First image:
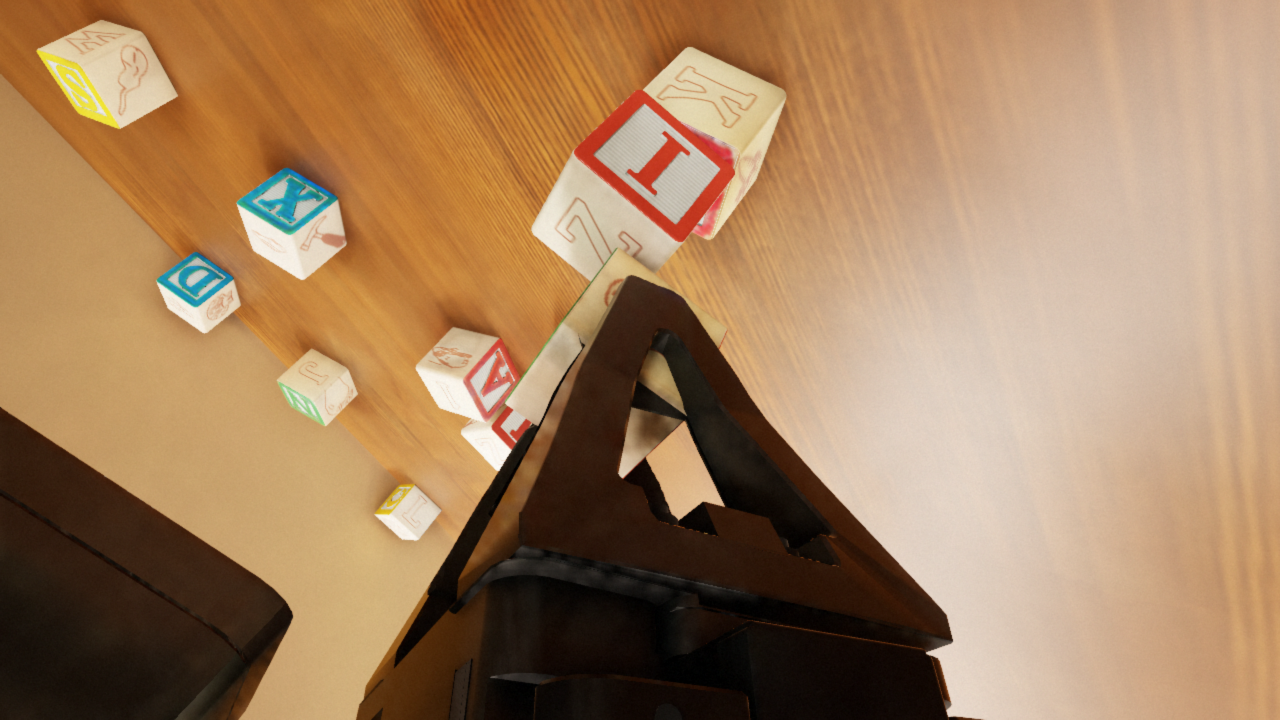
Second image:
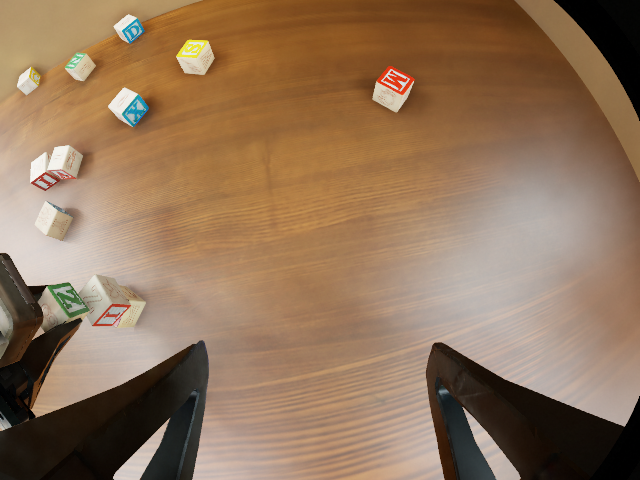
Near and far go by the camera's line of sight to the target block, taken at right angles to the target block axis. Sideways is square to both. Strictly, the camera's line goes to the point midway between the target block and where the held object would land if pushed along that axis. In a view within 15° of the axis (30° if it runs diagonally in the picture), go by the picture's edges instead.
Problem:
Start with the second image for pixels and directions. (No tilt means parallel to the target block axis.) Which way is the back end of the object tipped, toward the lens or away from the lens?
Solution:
Toward the lens
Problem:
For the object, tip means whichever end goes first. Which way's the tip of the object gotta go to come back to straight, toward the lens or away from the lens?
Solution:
Toward
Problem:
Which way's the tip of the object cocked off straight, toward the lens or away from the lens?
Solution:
Away
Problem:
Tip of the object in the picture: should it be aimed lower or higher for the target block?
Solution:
lower
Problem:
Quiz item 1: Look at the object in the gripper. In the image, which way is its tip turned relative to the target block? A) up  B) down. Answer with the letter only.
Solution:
A
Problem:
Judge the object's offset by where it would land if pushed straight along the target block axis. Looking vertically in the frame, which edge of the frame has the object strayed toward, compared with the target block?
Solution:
The bottom edge
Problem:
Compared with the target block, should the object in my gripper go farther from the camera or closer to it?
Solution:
It should go closer to the camera.
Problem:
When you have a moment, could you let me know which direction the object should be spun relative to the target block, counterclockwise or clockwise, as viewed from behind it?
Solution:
Clockwise
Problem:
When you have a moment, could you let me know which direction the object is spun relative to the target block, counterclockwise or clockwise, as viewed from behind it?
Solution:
Counterclockwise
